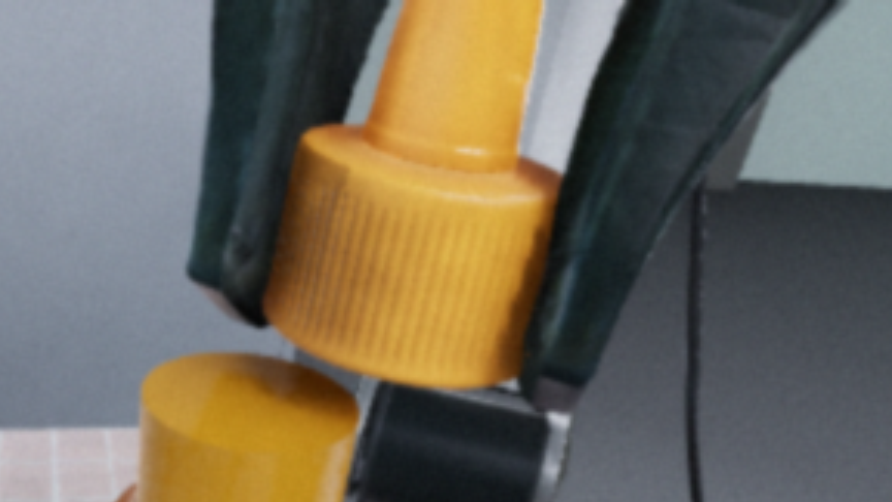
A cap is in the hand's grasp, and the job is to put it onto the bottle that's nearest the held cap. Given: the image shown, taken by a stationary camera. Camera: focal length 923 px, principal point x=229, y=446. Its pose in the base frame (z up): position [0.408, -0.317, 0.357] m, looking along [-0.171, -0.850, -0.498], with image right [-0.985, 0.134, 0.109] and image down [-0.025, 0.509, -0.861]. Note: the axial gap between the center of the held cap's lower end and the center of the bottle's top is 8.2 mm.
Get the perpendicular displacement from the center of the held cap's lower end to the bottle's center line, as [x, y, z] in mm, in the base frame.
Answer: [16.6, 2.9, 0.0]
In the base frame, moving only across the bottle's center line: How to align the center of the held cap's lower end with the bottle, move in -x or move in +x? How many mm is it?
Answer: +x, 16.6 mm
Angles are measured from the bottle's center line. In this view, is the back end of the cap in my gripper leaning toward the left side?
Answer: No
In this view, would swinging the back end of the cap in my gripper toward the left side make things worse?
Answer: No
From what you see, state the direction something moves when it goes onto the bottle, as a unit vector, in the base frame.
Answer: [0.00, 0.00, -1.00]
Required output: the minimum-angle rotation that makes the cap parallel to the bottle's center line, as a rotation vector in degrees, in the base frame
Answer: [0, 2, 0]
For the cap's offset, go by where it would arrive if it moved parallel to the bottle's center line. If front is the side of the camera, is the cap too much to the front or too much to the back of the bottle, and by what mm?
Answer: Too much to the back, 7.6 mm.
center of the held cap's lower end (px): x=395, y=328
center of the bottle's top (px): x=251, y=397
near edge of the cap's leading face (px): x=394, y=384
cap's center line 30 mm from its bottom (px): x=463, y=54
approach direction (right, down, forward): [-0.11, 0.86, 0.50]
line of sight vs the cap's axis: 69.4°
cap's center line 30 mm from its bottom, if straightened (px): x=454, y=53
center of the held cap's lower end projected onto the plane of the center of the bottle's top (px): x=381, y=390
